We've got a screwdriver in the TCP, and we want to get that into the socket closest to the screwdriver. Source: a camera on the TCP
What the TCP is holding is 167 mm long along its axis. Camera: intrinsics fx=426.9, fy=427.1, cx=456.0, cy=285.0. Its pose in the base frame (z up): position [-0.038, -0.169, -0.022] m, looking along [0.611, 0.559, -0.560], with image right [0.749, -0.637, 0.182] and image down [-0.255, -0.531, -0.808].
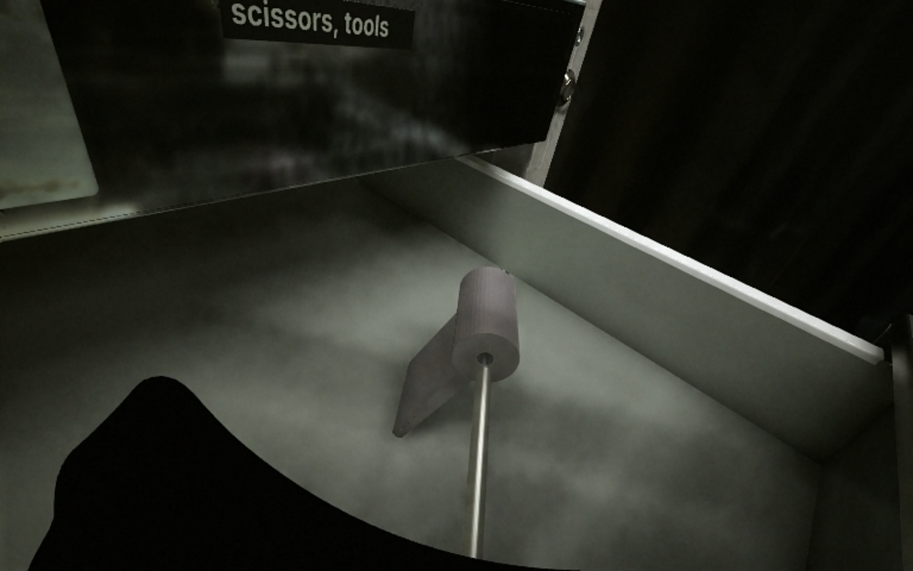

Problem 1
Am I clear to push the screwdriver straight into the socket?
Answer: No. Shift the screwdriver 2 mm away from the camera. Then slide it straight in.

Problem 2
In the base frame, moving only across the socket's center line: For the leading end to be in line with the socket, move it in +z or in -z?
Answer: -z

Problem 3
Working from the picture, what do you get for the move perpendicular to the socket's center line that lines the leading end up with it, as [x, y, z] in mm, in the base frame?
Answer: [0.5, -0.5, -1.9]

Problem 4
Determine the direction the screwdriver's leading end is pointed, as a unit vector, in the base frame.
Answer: [0.72, 0.70, 0.02]

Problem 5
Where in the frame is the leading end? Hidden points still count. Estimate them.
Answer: (484, 369)

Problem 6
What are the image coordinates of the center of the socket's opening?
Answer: (485, 358)

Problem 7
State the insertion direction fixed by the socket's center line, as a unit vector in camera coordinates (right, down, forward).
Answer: [0.08, -0.56, 0.83]

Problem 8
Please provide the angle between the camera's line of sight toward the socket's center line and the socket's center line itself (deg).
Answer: 44°

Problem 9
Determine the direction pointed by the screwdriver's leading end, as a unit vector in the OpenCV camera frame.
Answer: [0.10, -0.57, 0.82]

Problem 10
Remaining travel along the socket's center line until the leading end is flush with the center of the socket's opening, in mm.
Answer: 7 mm

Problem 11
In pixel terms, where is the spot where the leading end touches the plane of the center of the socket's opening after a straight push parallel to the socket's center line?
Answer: (484, 354)

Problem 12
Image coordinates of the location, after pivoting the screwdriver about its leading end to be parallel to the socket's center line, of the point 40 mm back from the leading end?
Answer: (480, 494)
